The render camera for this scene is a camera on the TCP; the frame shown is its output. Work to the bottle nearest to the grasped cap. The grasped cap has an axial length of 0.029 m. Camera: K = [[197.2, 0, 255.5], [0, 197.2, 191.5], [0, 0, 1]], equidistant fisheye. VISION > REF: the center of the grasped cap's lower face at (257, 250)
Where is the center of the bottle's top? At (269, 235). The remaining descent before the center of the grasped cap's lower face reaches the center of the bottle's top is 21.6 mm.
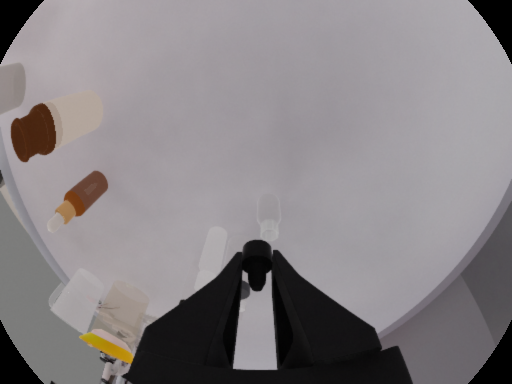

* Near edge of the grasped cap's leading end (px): (256, 239)
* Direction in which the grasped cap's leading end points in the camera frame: [0.02, -0.48, 0.88]
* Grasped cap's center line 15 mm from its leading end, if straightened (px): (256, 269)
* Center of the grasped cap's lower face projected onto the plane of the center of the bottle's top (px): (257, 227)

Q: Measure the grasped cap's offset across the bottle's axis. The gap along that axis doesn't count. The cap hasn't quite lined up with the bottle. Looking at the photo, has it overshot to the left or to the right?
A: It has overshot to the left.

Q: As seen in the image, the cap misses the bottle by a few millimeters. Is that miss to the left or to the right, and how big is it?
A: To the left, 8.2 mm

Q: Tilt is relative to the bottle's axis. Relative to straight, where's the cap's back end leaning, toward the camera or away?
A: It's leaning toward the camera.

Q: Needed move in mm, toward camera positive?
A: -7.7 mm

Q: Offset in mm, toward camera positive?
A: 7.7 mm
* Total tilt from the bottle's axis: 3.2 deg
